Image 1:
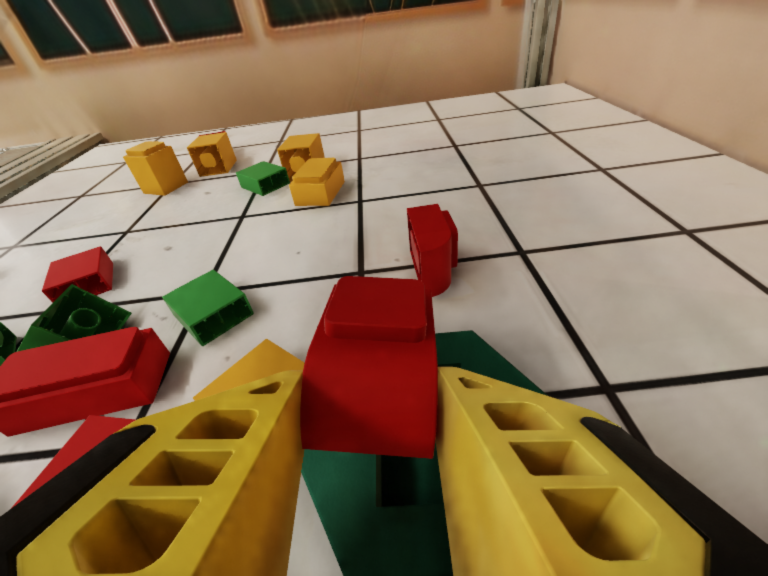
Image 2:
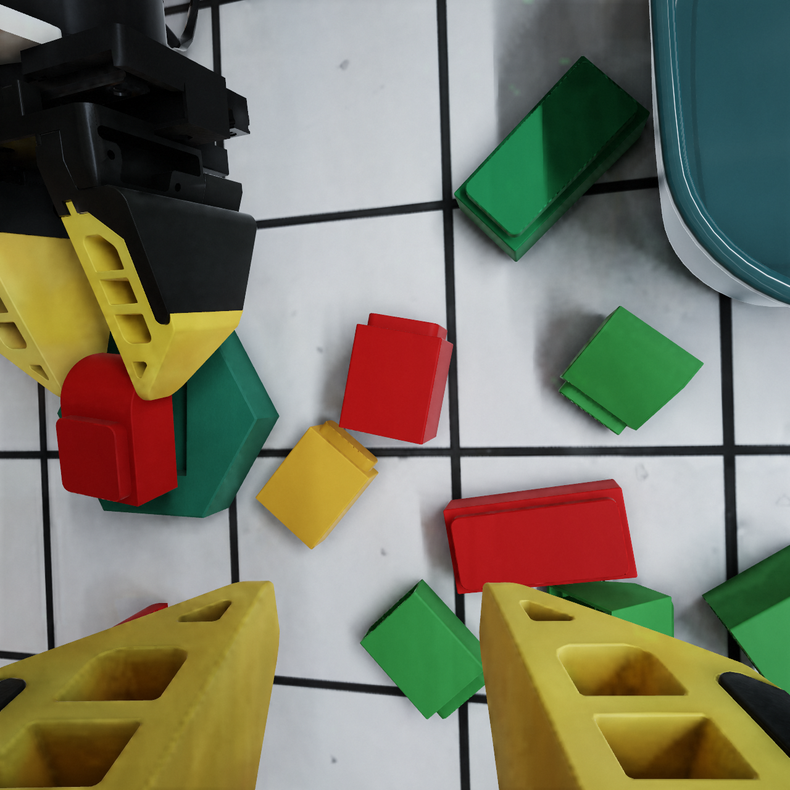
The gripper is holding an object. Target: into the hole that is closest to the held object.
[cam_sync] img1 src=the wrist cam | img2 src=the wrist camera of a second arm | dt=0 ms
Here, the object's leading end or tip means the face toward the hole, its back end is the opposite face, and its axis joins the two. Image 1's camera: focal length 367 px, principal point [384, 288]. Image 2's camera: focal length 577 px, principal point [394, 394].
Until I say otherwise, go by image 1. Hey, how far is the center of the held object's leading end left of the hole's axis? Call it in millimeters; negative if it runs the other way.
+13.5
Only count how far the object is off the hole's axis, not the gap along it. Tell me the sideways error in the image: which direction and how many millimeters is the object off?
Left, 13.5 mm
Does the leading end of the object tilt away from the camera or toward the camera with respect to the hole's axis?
Toward
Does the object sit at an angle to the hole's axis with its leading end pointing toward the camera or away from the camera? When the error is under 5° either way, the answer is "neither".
Toward
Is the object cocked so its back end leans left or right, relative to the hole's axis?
Right
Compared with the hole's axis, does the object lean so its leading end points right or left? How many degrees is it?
Left, 8°
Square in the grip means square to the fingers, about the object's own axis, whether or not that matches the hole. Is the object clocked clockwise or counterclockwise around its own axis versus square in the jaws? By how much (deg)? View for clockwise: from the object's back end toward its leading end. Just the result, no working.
Clockwise, 6°
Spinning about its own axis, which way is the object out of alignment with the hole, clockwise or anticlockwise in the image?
It's out clockwise.
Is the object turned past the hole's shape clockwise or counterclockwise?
clockwise
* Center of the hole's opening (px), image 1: [424, 424]
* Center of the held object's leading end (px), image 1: [375, 382]
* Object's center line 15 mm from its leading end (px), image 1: [375, 341]
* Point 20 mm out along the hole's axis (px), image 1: [421, 389]
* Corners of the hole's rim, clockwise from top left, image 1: [376, 369], [461, 362], [491, 500], [375, 507]
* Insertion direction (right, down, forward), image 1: [0.11, 0.77, 0.63]
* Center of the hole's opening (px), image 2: [151, 416]
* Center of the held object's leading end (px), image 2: [139, 419]
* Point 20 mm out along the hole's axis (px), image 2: [118, 418]
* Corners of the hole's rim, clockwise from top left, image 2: [118, 357], [187, 357], [186, 476], [117, 472]
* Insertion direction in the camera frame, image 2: [0.23, -0.02, 0.97]
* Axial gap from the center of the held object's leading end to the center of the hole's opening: 25.3 mm
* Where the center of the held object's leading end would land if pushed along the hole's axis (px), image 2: [180, 416]
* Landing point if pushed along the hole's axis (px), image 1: [384, 428]
